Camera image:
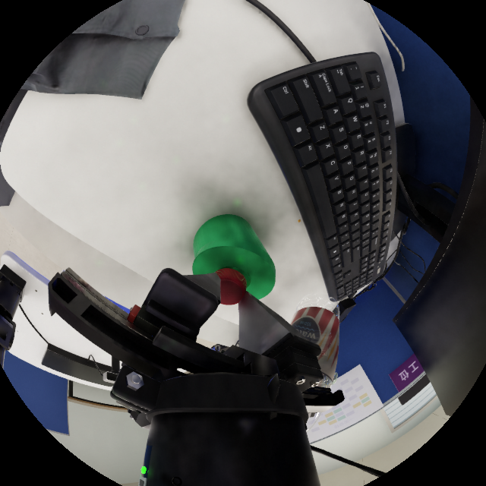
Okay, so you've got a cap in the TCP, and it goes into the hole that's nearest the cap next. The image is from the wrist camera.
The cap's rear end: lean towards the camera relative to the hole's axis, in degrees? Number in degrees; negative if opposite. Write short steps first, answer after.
If it were straight, the cap would be seen about 52° from end-on
It's seen about 40° from end-on
Its rear end leans 52 - 40 = 12° nearer to the camera, so its leading end points further from the camera
=> +12
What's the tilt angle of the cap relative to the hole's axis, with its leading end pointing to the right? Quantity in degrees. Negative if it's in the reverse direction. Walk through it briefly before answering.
Leading end at (228, 283)
10 mm back along its center line: (226, 291)
If it were straight, that would be at (226, 292)
The difference has a component of 0.5 px to the right
At about 1.25 px/mm, that's 0.5 / 1.25 = 0.4 mm
Its rear end leans asin(0.4 / 10) = 2° that way, so its leading end points to the left
=> -2
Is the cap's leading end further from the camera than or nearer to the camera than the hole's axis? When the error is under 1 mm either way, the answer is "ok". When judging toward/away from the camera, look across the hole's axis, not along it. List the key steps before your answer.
Leading end at (228, 283), hole at (232, 279)
Gap along the axis ≈ 12.6 mm
Pushed straight in, it lands at (231, 272)
Its miss has a component of 6.4 px nearer to the camera
Scale that way ≈ 0.71 px/mm
Offset = 6.4 / 0.71 = 9.0 mm
=> Nearer
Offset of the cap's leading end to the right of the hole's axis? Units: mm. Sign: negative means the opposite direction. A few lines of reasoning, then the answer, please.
Leading end at (228, 283), hole at (232, 279)
Gap along the axis ≈ 12.6 mm
Pushed straight in, it lands at (231, 272)
Its miss has a component of 3.0 px to the left
Scale that way ≈ 1.11 px/mm
Offset = 3.0 / 1.11 = 2.7 mm
=> -2.7
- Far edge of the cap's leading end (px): (225, 296)
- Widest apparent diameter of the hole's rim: 36 px
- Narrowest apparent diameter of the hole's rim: 23 px
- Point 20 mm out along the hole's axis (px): (228, 296)
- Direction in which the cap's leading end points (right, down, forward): [0.06, -0.45, 0.89]
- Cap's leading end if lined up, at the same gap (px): (230, 290)
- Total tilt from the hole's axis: 13°
